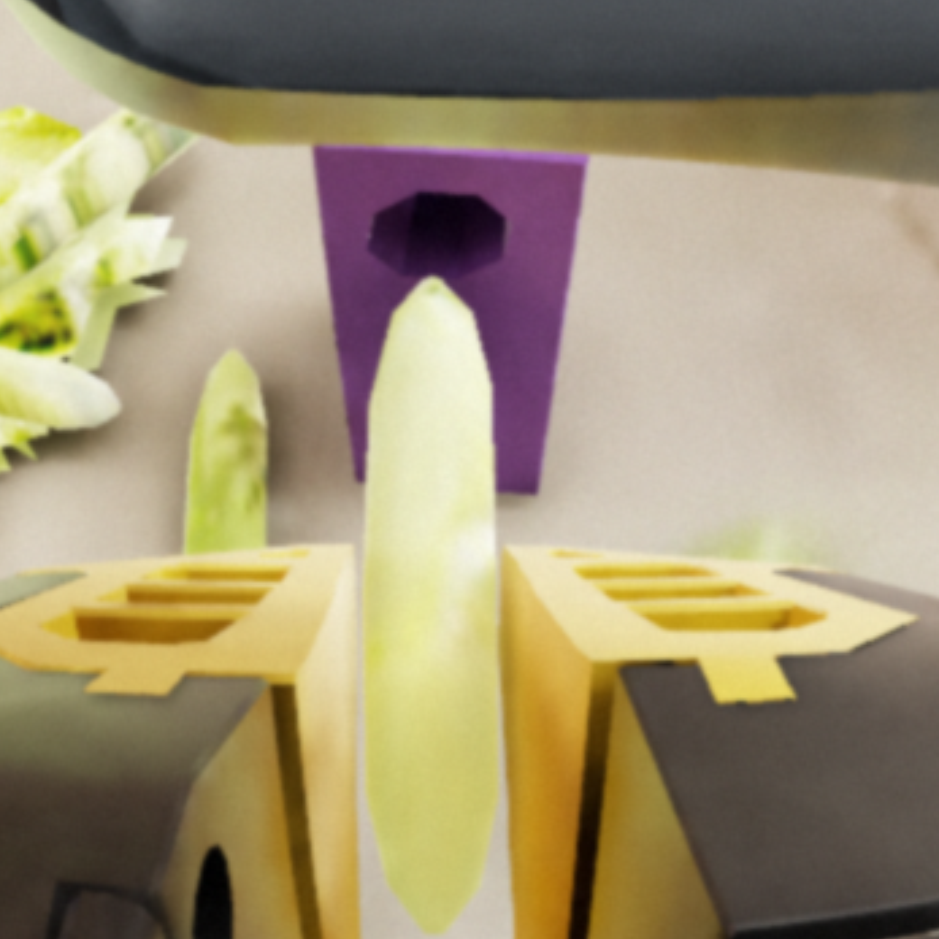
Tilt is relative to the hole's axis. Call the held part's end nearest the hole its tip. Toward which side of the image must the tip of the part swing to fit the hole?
Right

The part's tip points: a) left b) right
a

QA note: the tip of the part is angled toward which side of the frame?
Left

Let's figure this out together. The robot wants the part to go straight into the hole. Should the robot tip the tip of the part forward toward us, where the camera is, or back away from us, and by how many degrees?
Back away from us, 14 degrees.

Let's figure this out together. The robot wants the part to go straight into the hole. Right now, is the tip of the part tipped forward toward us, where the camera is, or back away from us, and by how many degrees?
Forward toward us, 14 degrees.

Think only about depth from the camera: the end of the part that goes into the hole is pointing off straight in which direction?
Toward the camera
